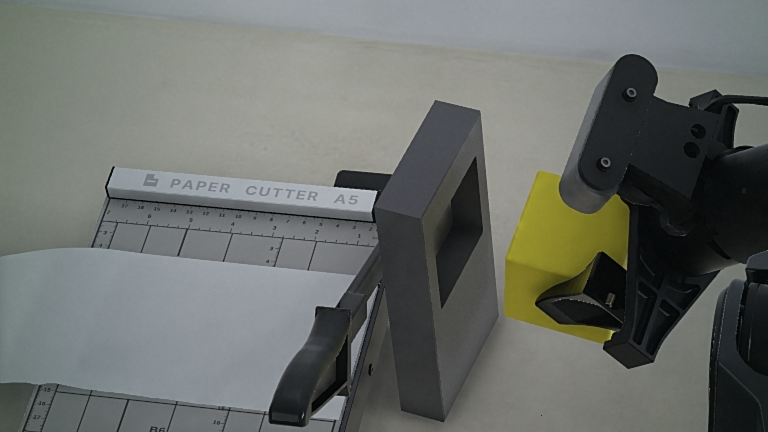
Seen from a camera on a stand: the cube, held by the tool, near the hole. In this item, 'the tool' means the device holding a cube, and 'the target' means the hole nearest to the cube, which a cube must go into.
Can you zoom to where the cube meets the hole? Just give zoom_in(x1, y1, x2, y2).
zoom_in(350, 60, 620, 330)
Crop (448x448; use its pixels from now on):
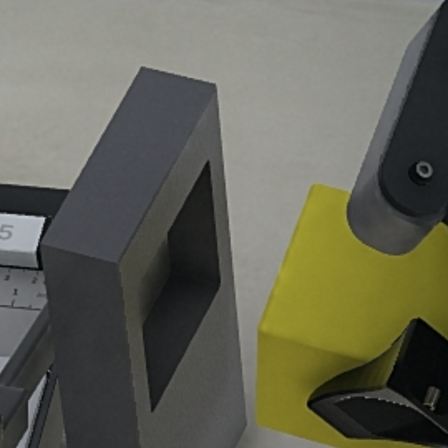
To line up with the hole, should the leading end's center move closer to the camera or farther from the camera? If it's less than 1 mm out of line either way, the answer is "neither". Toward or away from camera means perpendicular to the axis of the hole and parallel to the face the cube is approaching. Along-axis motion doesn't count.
Closer
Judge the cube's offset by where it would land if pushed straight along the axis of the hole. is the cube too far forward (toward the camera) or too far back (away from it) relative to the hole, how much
too far back, 5.1 mm
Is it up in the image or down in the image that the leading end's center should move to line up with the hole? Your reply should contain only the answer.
Down
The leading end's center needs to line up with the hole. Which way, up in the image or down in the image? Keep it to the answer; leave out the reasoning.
Down
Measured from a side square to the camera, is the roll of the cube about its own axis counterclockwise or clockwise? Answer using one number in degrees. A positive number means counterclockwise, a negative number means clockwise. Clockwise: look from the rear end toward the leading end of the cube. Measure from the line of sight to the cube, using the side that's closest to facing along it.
-31
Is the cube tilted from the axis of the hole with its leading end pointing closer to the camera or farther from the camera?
Closer
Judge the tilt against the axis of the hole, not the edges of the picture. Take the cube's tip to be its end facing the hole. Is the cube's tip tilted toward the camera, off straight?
Yes.
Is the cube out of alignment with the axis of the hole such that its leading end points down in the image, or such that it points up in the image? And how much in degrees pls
Up, 1°
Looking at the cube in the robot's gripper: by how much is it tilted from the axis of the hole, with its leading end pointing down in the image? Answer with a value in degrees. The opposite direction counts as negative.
-1
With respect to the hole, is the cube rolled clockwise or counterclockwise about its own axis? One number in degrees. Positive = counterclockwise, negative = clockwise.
+8
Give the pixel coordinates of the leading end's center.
x=282, y=303
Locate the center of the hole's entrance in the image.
x=180, y=286
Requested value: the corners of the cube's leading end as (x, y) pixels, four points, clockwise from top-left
x=312, y=179, x=307, y=280, x=253, y=426, x=255, y=328
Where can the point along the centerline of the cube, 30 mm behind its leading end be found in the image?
x=370, y=327
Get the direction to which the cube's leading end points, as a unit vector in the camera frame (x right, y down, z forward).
[-0.95, -0.26, 0.19]
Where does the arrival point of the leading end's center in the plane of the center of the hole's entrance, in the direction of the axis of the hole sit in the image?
x=186, y=279
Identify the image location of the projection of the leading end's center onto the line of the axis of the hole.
x=276, y=310
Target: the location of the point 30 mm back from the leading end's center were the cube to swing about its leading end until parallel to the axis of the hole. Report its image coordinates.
x=368, y=325
